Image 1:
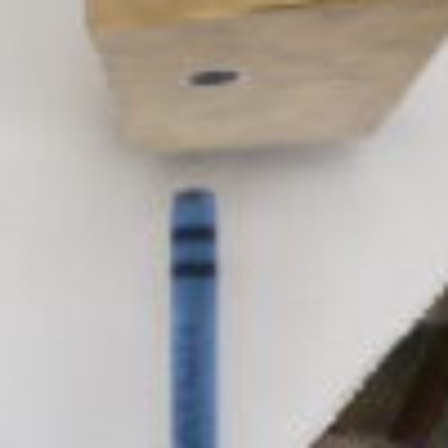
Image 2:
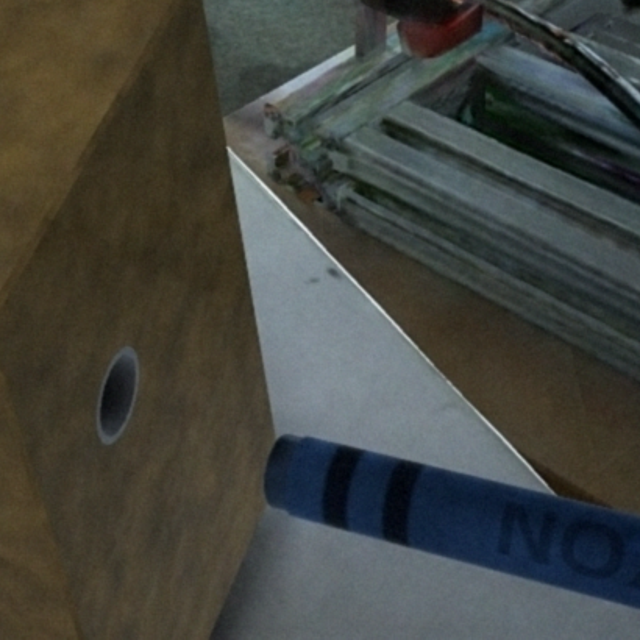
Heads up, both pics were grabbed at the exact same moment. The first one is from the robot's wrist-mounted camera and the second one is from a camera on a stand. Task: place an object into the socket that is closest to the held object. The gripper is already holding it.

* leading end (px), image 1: (193, 193)
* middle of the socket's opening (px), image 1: (213, 78)
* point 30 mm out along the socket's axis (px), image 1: (215, 261)
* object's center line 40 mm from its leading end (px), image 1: (194, 431)
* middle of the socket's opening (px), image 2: (118, 395)
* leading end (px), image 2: (275, 470)
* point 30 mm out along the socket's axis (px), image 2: (402, 474)
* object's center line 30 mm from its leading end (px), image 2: (595, 551)
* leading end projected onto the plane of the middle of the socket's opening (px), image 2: (105, 421)
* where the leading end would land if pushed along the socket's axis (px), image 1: (192, 80)

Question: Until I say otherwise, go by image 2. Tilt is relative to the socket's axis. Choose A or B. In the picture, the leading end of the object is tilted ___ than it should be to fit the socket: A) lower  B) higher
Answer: A

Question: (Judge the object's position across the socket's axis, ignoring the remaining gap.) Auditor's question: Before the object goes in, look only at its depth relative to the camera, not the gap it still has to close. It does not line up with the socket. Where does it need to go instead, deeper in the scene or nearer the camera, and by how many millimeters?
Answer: Deeper in the scene, 2 mm

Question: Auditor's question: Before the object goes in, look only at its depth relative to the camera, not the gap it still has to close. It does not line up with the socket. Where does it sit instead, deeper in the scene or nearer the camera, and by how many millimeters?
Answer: Nearer the camera, 2 mm

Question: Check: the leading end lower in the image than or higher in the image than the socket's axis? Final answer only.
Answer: lower

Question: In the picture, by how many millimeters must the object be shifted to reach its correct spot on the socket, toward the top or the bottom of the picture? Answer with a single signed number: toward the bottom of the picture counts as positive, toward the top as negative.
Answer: -3 mm

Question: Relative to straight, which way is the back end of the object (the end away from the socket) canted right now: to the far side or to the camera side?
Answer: Camera side

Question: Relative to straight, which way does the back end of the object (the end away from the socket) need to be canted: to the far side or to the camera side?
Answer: Far side

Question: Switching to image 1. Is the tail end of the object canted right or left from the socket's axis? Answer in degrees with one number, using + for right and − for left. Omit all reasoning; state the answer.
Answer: 0
